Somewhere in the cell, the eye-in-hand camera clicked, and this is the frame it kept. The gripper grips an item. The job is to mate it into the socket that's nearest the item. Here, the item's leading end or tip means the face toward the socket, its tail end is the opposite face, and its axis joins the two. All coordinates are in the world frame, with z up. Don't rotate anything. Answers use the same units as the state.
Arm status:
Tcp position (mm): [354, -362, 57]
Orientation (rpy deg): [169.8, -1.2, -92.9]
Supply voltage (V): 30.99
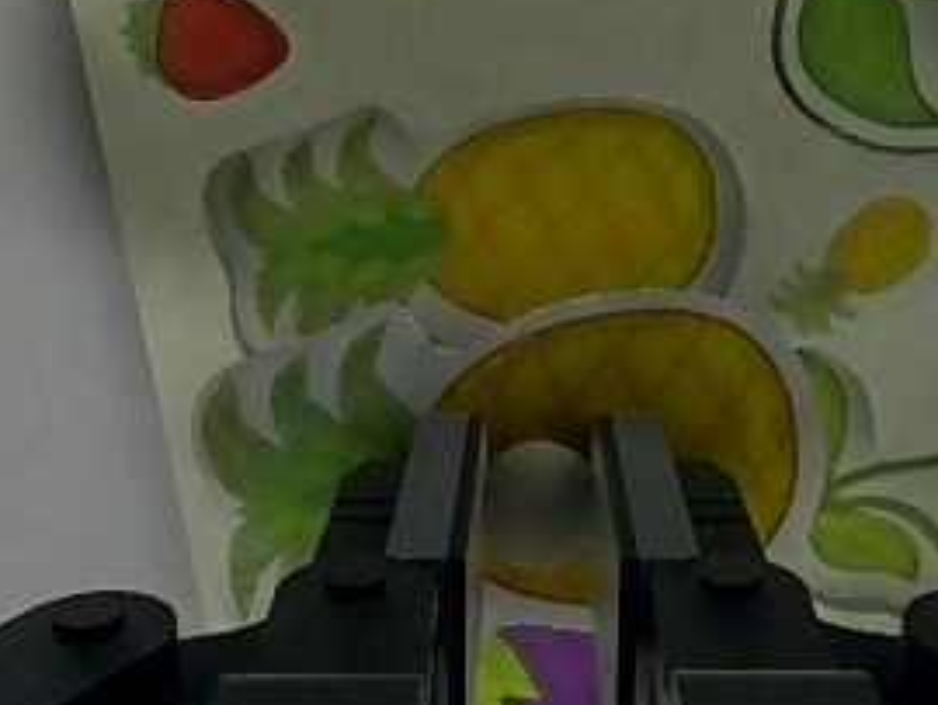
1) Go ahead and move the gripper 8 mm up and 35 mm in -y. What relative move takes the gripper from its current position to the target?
[0, -35, 8]
